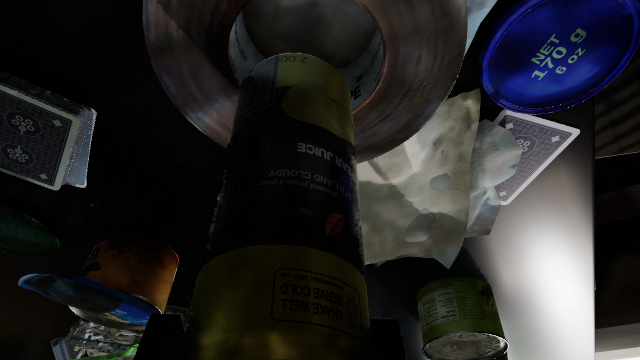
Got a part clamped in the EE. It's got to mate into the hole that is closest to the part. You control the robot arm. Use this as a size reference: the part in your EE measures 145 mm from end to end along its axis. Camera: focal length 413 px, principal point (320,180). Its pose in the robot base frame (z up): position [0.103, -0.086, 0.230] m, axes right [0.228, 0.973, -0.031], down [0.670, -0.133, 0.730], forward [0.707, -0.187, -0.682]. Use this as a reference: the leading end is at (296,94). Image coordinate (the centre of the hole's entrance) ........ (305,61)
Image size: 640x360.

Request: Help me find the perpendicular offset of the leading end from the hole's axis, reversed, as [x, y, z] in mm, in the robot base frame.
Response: [-14.5, 8.6, 0.0]
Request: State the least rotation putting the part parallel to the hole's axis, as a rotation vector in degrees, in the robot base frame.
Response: [2, -1, 0]
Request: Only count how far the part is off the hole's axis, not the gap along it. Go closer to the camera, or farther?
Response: Closer.
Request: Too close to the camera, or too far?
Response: Too far.
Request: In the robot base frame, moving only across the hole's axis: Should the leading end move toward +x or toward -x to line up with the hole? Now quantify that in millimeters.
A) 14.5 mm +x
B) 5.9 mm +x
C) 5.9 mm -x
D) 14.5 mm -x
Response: D
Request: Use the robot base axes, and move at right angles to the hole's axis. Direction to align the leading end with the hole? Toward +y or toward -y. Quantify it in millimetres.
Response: 8.6 mm +y
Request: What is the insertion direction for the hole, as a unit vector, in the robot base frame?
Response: [0.00, 0.00, -1.00]
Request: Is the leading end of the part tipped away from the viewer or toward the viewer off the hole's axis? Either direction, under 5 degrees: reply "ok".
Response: ok
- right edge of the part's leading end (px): (343,100)
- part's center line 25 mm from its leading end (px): (293,126)
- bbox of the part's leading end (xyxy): [247, 50, 344, 131]
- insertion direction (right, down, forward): [0.03, -0.73, 0.68]
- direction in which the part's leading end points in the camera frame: [0.00, -0.74, 0.68]
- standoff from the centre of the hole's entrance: 5.1 mm
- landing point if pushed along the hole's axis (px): (296,89)
